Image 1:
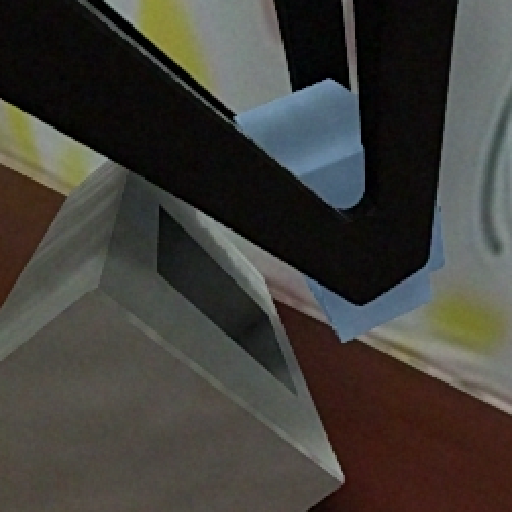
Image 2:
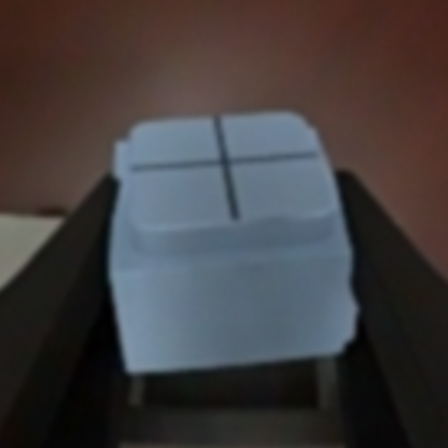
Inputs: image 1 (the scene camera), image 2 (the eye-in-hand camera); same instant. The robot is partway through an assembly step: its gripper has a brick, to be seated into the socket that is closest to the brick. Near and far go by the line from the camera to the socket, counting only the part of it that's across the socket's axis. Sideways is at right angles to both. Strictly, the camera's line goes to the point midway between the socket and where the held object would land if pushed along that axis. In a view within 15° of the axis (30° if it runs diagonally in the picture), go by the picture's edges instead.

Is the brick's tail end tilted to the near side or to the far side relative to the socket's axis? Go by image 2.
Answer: far side
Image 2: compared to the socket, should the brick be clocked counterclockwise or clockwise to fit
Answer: clockwise
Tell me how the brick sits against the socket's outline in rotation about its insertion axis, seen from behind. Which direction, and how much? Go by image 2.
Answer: Counterclockwise, 8 degrees
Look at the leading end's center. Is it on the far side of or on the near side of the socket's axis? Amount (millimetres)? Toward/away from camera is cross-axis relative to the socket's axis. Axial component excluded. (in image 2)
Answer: near side, 3 mm
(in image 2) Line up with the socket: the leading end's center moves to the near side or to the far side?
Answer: far side
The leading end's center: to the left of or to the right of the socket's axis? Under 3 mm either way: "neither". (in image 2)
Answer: neither
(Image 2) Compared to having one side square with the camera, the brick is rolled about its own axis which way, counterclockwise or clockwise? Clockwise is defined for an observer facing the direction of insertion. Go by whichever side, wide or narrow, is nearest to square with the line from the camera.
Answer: counterclockwise
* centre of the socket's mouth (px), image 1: [228, 299]
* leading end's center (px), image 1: [288, 232]
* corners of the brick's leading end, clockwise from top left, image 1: [232, 116], [278, 183], [342, 345], [294, 261]
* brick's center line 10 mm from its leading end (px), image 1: [338, 210]
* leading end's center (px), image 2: [228, 289]
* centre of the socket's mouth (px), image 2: [230, 324]
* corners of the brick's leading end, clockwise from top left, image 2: [127, 234], [309, 219], [353, 351], [126, 374]
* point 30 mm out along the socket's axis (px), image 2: [228, 224]
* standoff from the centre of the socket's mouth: 17 mm
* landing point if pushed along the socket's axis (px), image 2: [230, 339]
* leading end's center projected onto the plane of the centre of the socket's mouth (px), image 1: [217, 289]
